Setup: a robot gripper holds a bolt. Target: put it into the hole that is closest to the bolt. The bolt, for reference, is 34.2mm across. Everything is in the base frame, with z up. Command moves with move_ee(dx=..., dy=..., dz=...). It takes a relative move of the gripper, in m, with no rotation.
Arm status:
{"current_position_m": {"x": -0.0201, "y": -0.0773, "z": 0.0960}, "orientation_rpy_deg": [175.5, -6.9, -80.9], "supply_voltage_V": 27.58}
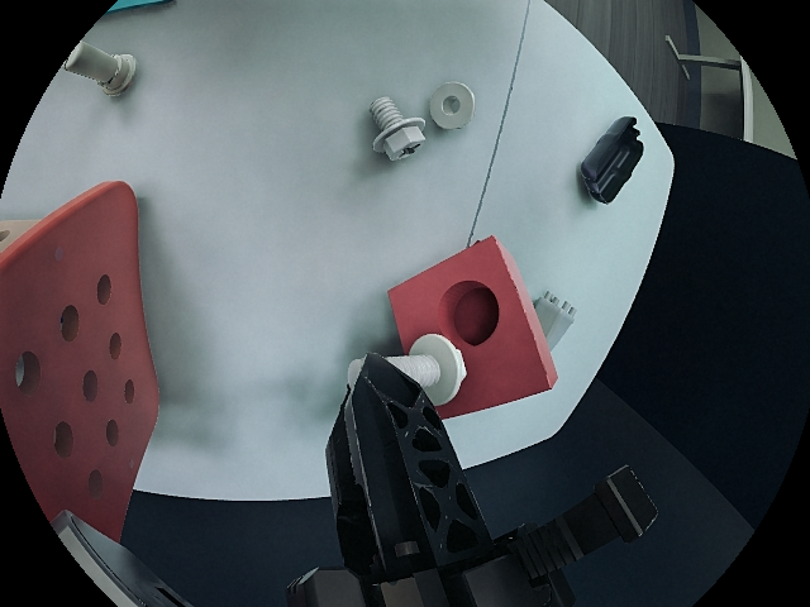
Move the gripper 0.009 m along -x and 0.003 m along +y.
move_ee(dx=-0.0090, dy=0.0030, dz=0.0000)
